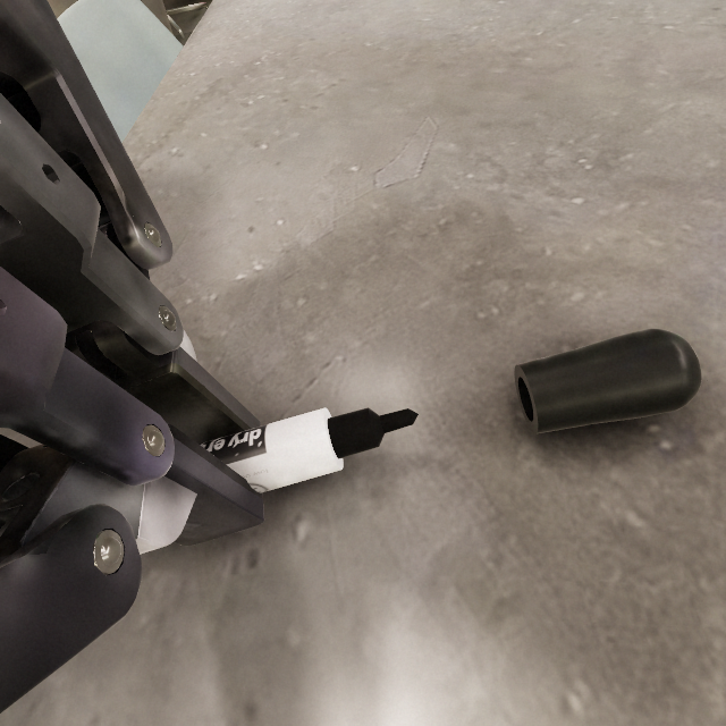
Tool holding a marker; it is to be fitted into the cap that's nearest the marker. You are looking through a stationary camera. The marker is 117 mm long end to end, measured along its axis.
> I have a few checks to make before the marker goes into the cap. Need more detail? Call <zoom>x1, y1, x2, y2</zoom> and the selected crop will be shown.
<zoom>270, 200, 580, 510</zoom>
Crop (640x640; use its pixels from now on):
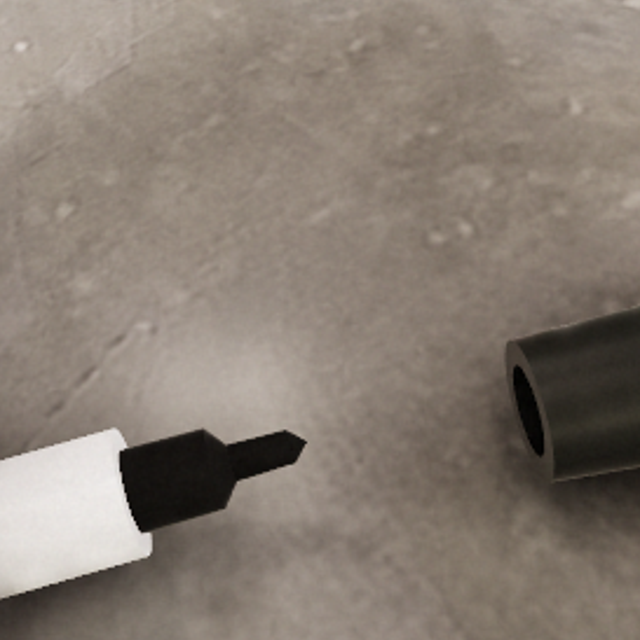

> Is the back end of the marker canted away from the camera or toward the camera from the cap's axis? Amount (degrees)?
toward, 3°
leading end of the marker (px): (307, 441)
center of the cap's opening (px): (528, 410)
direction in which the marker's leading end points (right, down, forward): [0.96, -0.28, -0.06]
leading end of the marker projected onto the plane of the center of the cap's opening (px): (525, 393)
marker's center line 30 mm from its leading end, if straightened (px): (57, 496)
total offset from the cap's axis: 2.3 mm
